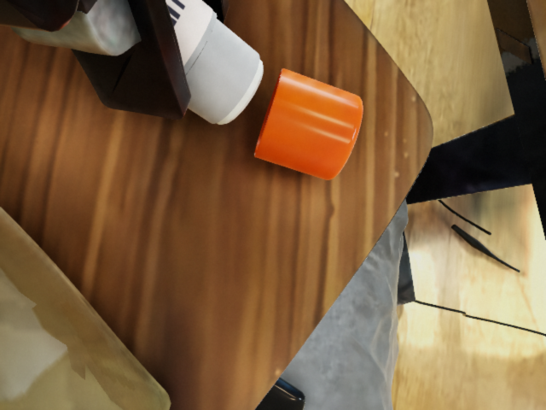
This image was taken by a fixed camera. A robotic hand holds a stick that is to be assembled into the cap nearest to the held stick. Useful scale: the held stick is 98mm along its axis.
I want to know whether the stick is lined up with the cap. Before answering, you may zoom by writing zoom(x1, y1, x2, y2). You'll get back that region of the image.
zoom(90, 50, 280, 240)
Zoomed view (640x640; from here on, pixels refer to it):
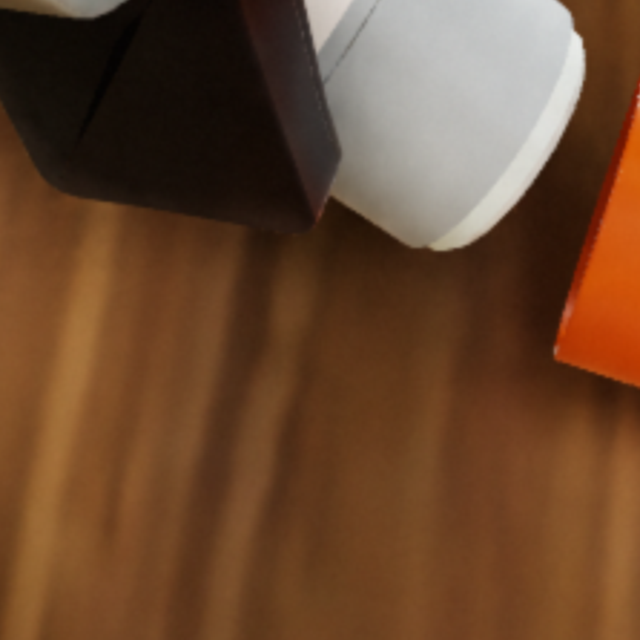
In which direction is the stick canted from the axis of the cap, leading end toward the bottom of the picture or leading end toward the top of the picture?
Down
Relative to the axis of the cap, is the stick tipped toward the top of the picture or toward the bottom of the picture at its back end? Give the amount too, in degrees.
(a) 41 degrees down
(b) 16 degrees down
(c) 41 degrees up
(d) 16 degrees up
d
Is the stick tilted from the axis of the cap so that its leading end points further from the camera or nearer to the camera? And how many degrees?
Further, 21 degrees
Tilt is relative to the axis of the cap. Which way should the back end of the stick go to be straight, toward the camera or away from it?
Away from the camera, by 21°.
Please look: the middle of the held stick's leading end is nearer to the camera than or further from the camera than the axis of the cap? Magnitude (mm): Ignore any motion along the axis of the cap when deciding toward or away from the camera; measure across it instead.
Hard to tell from this view: somewhere between 17 mm nearer and 11 mm further. A closer look or another angle would help.
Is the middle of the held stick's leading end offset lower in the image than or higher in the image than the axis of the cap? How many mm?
Higher, 3 mm
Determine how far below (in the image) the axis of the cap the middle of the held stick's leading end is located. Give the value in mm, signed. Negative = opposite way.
-3
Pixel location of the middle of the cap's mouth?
(599, 213)
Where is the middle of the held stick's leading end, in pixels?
(510, 148)
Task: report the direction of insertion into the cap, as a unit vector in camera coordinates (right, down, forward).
[0.95, 0.29, 0.12]
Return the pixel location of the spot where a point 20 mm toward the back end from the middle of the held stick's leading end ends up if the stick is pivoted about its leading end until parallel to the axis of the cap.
(291, 72)
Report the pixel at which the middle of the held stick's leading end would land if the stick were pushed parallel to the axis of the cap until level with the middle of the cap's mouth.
(608, 182)
